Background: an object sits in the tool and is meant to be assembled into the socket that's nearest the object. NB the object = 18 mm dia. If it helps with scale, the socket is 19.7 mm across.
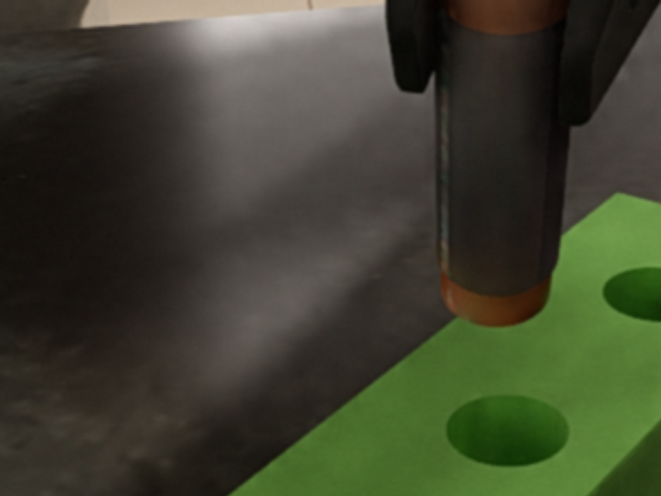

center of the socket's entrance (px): [507, 429]
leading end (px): [495, 290]
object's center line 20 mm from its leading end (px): [499, 188]
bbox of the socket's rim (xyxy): [445, 394, 569, 466]
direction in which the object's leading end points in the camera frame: [0.06, 0.64, 0.77]
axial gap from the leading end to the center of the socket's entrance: 2.51 cm
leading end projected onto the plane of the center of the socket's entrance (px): [493, 425]
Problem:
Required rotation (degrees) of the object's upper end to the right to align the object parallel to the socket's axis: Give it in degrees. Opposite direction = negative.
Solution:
-1
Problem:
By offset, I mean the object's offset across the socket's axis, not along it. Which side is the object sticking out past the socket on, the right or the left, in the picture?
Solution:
left
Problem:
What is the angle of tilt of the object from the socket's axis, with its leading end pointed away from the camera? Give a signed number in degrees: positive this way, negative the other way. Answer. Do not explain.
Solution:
15
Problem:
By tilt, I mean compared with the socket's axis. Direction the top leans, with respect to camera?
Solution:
Toward the camera.
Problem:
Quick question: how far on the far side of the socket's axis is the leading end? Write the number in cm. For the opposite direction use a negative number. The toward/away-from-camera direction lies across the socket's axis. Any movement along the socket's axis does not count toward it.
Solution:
0.11
